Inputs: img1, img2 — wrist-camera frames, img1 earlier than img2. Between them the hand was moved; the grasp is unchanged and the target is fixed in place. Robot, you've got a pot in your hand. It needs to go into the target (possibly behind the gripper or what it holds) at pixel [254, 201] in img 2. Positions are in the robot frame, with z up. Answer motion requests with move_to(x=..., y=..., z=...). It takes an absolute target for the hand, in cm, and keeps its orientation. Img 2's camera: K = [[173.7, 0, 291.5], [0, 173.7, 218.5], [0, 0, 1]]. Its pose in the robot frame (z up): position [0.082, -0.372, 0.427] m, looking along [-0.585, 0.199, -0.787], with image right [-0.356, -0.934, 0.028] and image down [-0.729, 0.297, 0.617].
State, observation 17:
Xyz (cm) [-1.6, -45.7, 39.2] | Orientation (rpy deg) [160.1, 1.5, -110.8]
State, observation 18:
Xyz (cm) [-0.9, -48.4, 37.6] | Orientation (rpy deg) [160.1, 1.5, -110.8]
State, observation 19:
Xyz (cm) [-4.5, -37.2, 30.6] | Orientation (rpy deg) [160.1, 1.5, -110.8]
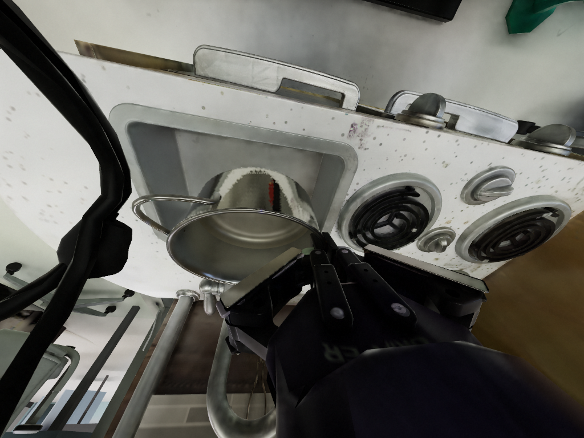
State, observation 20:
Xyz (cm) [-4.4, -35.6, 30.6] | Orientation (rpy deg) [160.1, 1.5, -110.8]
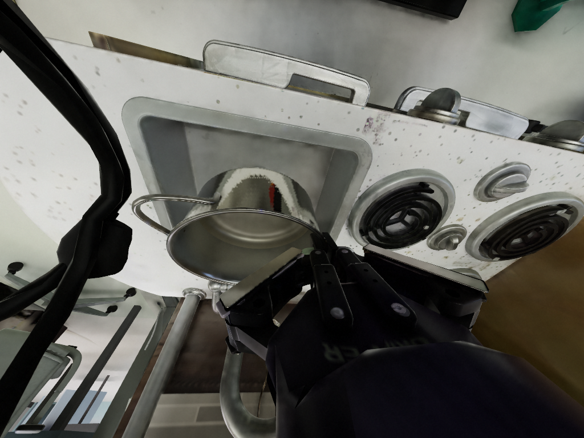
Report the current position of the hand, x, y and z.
[-4.4, -35.6, 30.6]

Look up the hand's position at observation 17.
[-1.6, -45.7, 39.2]

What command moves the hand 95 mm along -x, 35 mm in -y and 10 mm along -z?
move_to(x=-13.9, y=-39.1, z=29.6)
